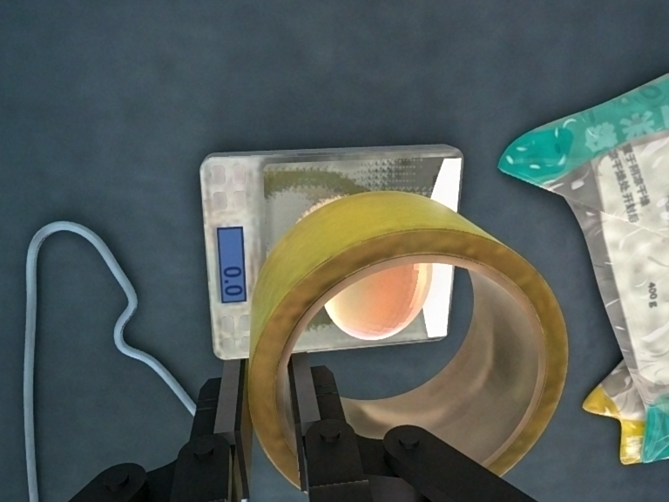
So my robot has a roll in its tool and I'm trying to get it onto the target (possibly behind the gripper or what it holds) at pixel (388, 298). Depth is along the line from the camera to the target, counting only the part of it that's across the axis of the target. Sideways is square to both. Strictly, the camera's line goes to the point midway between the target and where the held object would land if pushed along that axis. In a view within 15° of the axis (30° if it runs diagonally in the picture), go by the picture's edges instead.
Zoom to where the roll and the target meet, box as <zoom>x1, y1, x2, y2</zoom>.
<zoom>120, 70, 490, 440</zoom>
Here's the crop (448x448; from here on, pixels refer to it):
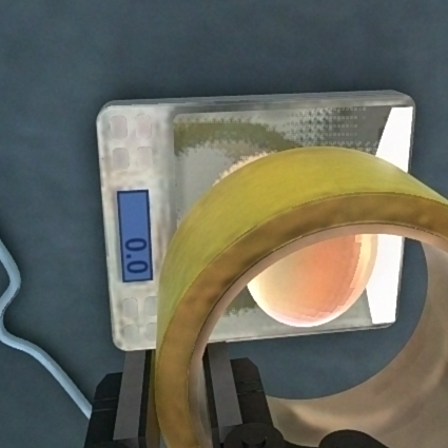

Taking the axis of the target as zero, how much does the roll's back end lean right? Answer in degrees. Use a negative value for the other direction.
0

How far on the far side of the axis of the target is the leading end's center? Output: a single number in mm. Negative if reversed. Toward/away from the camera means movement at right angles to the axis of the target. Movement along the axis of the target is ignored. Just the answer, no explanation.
2.0

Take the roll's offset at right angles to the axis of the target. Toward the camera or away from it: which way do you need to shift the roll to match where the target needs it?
Toward
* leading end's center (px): (312, 295)
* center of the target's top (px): (324, 276)
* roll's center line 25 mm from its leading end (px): (330, 331)
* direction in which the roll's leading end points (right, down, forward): [-0.14, -0.31, 0.94]
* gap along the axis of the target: 3.7 mm
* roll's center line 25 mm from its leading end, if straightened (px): (330, 331)
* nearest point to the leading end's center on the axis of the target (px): (326, 281)
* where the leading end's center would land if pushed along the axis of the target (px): (309, 291)
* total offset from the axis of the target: 7.0 mm
